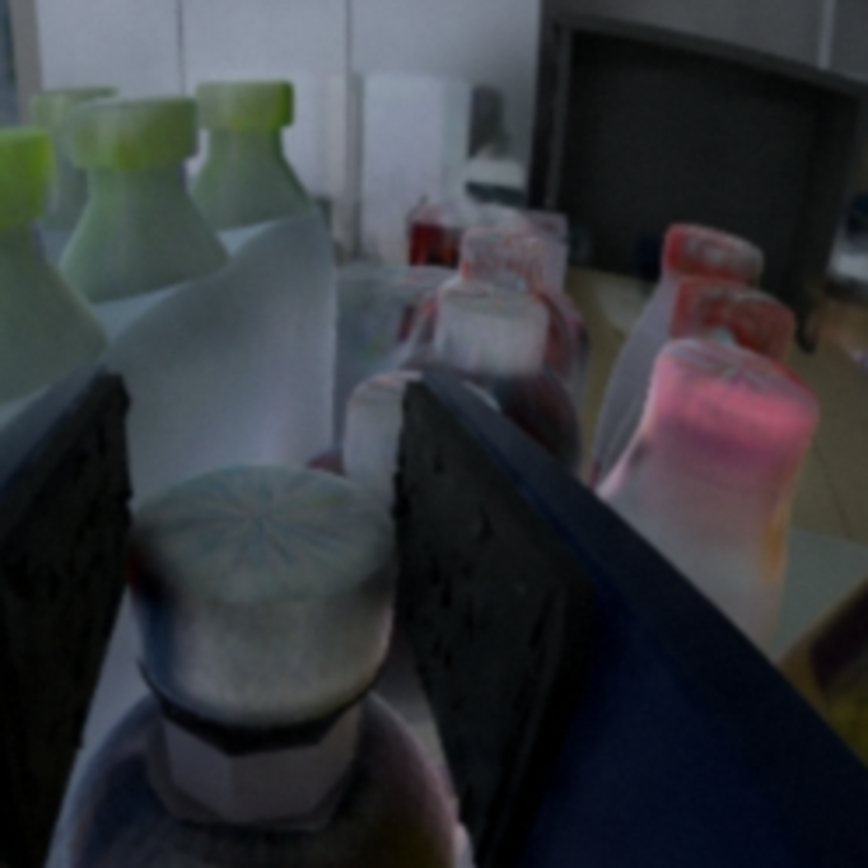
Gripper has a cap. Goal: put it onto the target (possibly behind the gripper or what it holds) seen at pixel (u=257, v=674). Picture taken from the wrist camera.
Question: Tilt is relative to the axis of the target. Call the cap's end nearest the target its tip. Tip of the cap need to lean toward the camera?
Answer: No

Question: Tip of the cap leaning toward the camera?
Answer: Yes

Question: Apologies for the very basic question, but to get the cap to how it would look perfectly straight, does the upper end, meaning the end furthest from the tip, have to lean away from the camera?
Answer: No

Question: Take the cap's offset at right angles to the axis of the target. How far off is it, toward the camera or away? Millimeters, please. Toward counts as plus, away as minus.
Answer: -3.6 mm

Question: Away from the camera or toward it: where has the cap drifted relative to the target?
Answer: Away from it

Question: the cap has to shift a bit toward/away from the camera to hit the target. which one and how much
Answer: toward, 3.6 mm
